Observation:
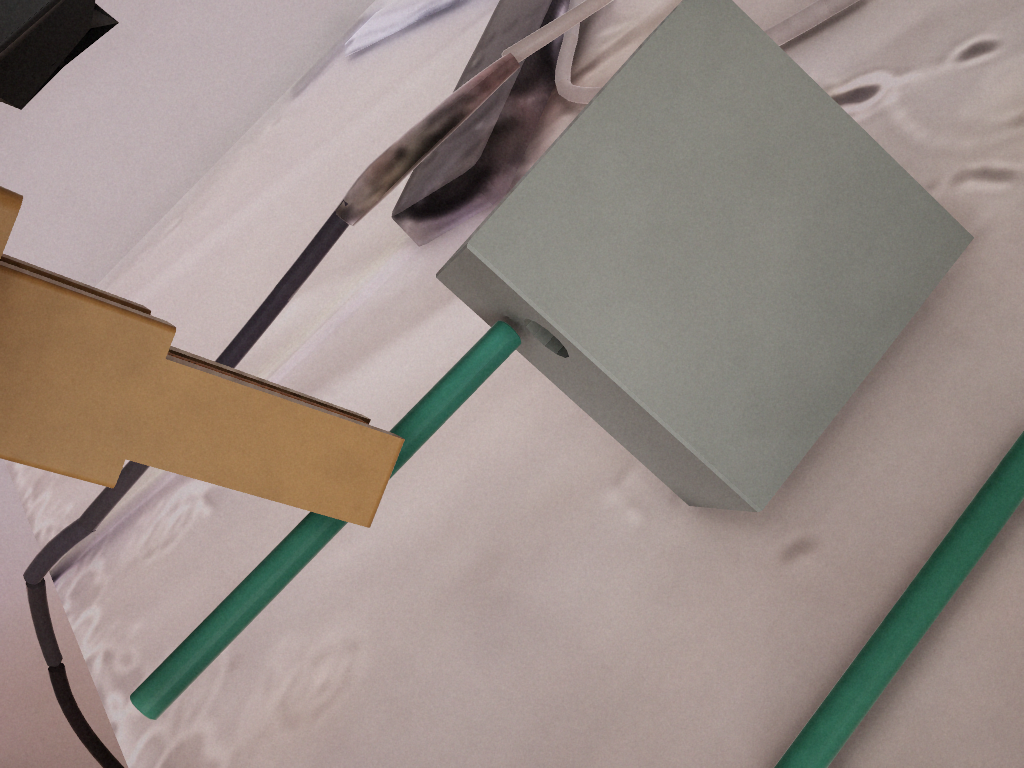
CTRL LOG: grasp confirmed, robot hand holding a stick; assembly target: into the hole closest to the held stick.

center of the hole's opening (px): (546, 338)
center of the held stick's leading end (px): (510, 330)
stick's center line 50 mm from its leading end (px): (272, 575)
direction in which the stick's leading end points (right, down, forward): [0.68, -0.70, 0.22]
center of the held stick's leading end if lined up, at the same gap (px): (540, 345)
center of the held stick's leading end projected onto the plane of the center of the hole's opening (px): (516, 323)
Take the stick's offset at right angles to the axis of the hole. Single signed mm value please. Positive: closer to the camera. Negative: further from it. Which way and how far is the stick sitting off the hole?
-5
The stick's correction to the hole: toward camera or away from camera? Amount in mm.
Toward camera, 5 mm.
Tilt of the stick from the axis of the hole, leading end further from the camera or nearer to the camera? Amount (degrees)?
further, 1°
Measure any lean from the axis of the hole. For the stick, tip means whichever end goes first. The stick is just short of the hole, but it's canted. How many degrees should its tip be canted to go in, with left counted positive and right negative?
+3°
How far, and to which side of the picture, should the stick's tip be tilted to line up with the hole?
3° to the left
